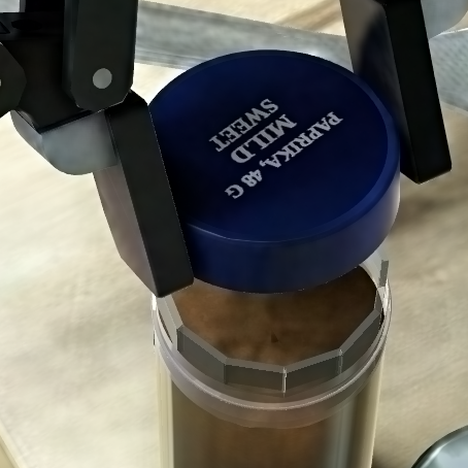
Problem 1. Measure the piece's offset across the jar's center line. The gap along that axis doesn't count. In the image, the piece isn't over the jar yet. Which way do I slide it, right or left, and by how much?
Right, 1.8 mm
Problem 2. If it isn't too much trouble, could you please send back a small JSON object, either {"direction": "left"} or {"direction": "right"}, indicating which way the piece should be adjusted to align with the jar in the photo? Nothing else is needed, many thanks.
{"direction": "right"}
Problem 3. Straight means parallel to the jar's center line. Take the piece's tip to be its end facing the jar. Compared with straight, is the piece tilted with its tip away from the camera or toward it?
It's tilted with its tip toward the camera.
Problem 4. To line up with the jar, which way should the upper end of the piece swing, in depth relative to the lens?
Toward the lens
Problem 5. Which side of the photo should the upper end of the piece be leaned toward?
The right.
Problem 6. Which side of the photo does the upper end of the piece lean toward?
The left.
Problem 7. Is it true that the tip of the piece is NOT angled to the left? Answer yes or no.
yes
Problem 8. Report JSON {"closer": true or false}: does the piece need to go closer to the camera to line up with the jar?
{"closer": true}
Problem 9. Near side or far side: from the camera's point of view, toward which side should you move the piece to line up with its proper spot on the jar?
Near side
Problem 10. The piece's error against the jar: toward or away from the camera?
Away
